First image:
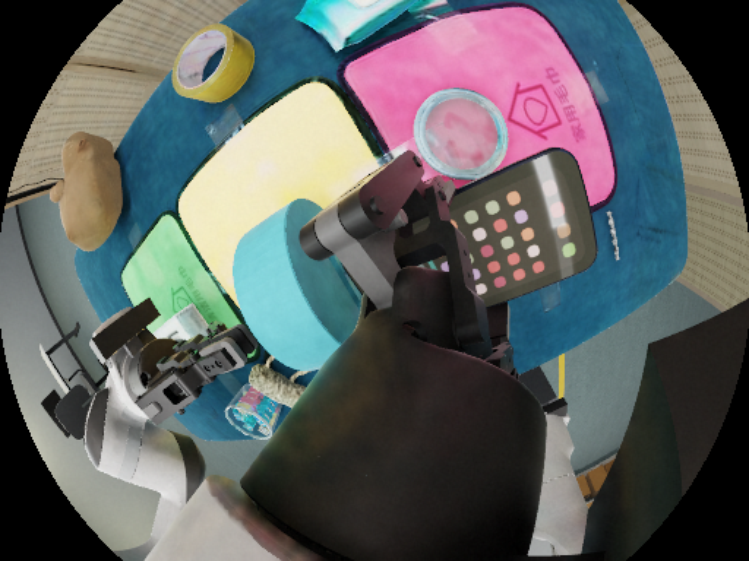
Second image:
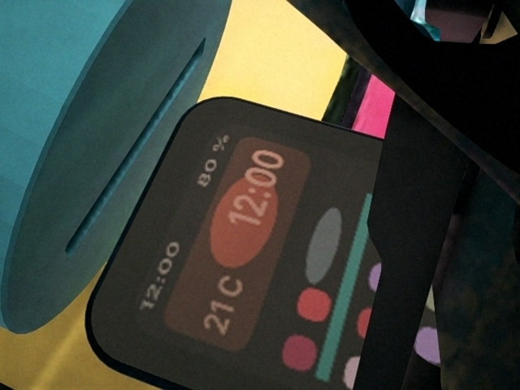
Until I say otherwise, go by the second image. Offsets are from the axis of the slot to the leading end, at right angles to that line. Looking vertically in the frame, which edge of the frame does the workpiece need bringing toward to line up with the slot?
The top edge

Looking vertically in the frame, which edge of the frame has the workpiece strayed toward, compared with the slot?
The bottom edge

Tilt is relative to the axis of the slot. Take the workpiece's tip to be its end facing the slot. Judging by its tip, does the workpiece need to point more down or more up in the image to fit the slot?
up

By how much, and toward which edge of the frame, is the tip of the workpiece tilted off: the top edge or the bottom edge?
9° toward the bottom edge

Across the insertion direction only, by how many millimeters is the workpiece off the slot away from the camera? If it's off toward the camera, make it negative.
-18.1 mm

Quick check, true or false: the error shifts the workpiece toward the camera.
True

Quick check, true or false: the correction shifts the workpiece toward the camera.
False

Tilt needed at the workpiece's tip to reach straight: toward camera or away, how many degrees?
Toward, 11°

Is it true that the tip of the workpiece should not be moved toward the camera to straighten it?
No

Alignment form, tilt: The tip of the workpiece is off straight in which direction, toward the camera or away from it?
The tip is off straight by 11° away from the camera.
